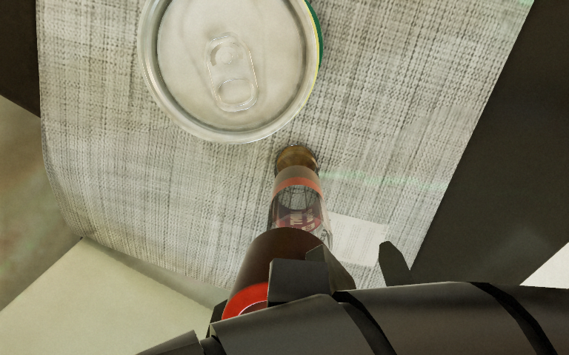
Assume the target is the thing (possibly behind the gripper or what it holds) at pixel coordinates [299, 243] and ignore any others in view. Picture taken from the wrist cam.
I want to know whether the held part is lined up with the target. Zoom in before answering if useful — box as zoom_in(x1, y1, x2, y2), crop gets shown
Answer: zoom_in(230, 170, 370, 310)
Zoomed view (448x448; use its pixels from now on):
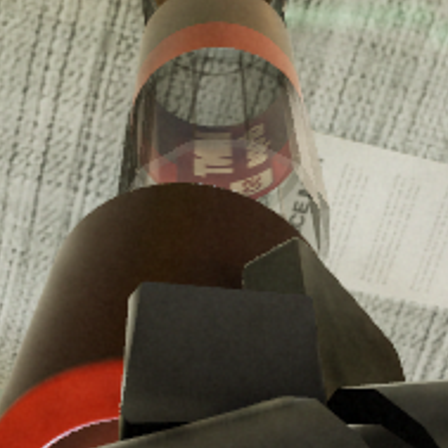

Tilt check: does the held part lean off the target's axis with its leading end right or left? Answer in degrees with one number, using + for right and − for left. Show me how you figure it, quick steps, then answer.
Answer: Leading end at [190, 313]
10 mm back along its center line: [182, 358]
If it were straight, that would be at [189, 363]
The difference has a component of 7.7 px left
At about 8.08 px/mm, that's 7.7 / 8.08 = 1.0 mm
Its back end leans asin(1.0 / 10) = 6° that way, so its leading end points right
So: 6

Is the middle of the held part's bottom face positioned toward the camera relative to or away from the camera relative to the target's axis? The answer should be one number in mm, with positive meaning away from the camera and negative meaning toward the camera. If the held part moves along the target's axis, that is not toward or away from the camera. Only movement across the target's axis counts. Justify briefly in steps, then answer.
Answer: Leading end at [190, 313], target at [222, 234]
Gap along the axis ≈ 20.8 mm
Pushed straight on, it lands at [191, 229]
Its miss has a component of 5.5 px toward the camera
Scale that way ≈ 5.73 px/mm
Offset = 5.5 / 5.73 = 1.0 mm
So: -1.0
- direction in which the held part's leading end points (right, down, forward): [0.12, -0.30, 0.95]
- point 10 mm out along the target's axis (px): [224, 272]
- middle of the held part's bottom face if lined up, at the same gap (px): [225, 319]
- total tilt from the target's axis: 6 degrees
